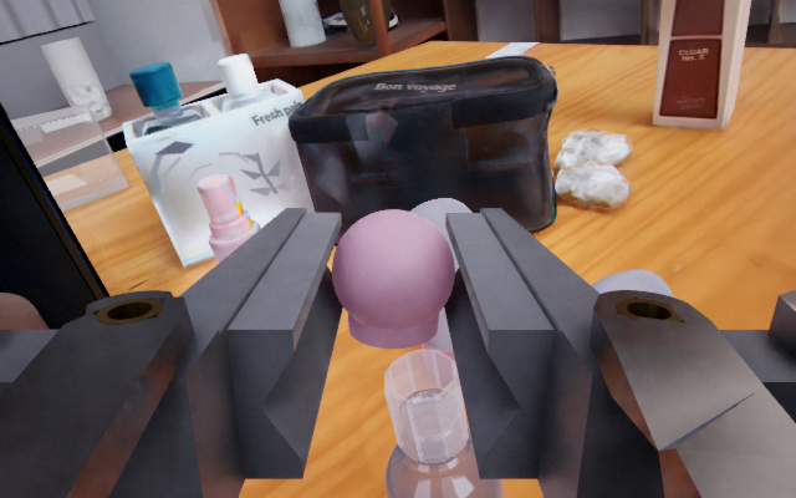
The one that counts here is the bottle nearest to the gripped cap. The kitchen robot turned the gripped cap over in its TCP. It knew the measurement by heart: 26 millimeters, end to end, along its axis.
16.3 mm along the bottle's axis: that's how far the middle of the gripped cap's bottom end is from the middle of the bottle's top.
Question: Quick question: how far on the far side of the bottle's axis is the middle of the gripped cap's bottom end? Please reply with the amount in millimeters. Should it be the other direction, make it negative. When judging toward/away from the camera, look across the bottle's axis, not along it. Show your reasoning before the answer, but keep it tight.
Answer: Leading end at [393, 326], bottle at [420, 373]
Gap along the axis ≈ 16.3 mm
Pushed straight on, it lands at [405, 380]
Its miss has a component of 3.3 px to the near side
Scale that way ≈ 3.11 px/mm
Offset = 3.3 / 3.11 = 1.1 mm
=> -1.1
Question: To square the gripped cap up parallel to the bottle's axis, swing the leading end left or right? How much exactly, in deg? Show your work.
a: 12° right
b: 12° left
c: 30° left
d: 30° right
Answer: Leading end at [393, 326]
20 mm back along its center line: [393, 238]
If it were straight, that would be at [375, 248]
The difference has a component of 20.0 px right
At about 5.01 px/mm, that's 20.0 / 5.01 = 4.0 mm
Its upper end leans asin(4.0 / 20) = 12° that way, so its leading end points left
=> a
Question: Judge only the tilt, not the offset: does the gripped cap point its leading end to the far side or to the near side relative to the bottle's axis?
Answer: near side
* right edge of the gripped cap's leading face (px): [437, 325]
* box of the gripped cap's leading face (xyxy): [348, 307, 438, 349]
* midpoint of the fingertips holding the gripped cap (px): [393, 261]
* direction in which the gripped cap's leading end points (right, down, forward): [0.00, 0.94, 0.33]
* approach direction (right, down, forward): [0.17, 0.84, 0.51]
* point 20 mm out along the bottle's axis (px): [406, 306]
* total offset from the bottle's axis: 3.8 mm
